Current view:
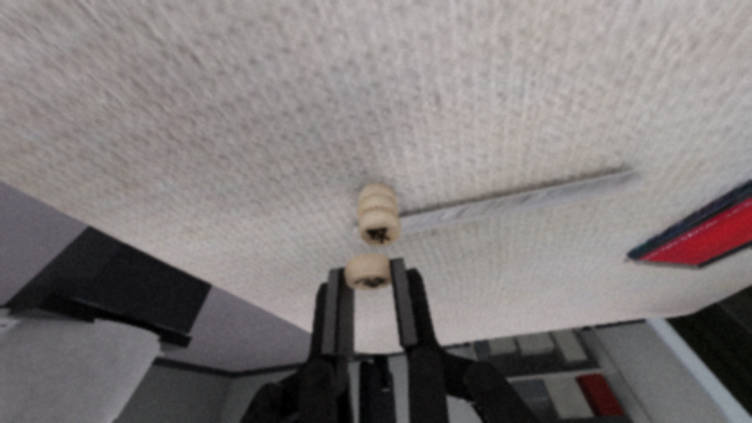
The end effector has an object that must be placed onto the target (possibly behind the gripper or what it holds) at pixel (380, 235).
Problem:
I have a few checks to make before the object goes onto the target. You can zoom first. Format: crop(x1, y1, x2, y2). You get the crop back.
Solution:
crop(290, 190, 440, 340)
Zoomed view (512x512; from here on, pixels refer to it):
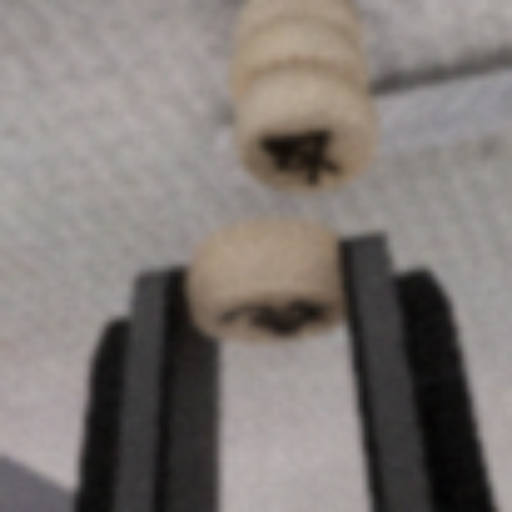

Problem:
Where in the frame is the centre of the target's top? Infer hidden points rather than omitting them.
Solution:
[308, 156]

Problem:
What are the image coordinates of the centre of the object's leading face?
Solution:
[269, 248]

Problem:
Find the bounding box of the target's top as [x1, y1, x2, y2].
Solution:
[238, 110, 377, 196]

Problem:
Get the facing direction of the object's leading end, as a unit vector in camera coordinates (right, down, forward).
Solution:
[-0.07, -0.80, 0.59]

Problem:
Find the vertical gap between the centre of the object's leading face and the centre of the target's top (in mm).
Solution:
16.3

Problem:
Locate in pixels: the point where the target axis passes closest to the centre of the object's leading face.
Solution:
[313, 241]

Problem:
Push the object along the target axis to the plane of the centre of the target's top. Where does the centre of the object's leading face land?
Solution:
[267, 163]

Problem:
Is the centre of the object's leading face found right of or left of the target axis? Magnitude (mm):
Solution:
6.8 mm left

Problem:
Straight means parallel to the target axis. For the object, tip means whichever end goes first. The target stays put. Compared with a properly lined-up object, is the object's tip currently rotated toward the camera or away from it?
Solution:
The tip is rotated 7° toward the camera.

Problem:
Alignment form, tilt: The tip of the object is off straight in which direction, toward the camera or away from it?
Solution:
The tip is off straight by 7° toward the camera.

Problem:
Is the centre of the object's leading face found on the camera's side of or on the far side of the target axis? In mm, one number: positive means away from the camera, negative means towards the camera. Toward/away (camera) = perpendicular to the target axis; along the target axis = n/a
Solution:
1.4
